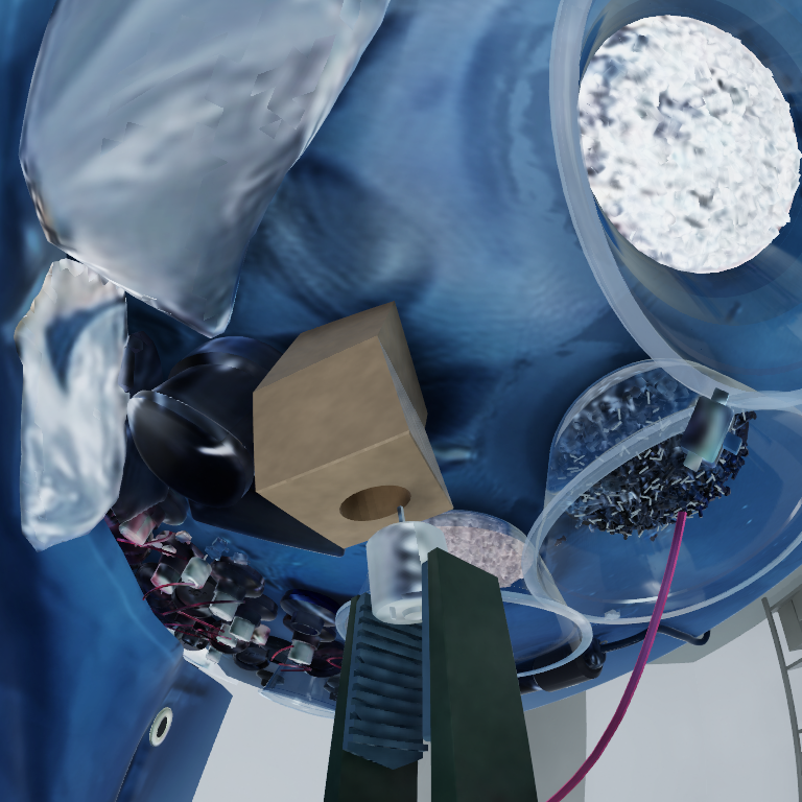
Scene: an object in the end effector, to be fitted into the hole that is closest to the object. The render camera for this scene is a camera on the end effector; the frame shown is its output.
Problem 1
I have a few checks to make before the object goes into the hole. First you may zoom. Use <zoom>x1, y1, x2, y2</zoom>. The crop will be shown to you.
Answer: <zoom>270, 390, 560, 680</zoom>
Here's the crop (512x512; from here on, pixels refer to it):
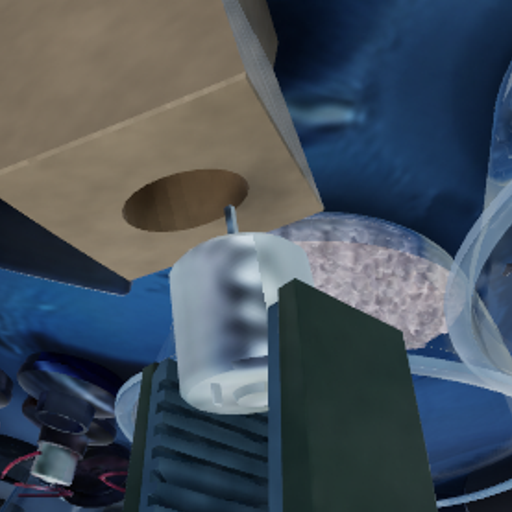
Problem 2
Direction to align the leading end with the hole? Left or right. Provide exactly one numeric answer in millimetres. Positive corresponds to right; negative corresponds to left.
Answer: -7.6
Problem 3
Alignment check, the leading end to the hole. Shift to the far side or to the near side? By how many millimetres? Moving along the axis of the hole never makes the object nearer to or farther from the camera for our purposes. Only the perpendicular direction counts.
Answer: Far side, 7.0 mm
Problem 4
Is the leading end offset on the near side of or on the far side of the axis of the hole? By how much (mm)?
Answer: Near side, 7.0 mm
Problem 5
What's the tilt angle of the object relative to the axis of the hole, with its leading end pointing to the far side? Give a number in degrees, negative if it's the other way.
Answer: +10
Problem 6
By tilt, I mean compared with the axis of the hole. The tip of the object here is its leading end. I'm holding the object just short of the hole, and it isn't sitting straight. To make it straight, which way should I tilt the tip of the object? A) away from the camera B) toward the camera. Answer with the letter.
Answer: B
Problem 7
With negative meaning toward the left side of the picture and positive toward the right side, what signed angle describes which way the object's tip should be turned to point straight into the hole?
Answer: -6°
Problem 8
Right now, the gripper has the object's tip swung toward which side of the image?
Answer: Right
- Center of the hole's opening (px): [186, 202]
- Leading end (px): [229, 208]
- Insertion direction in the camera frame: [-0.25, -0.73, 0.64]
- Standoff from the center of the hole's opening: 6.7 mm
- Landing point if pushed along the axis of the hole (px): [220, 177]
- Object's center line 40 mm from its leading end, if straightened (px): [291, 417]
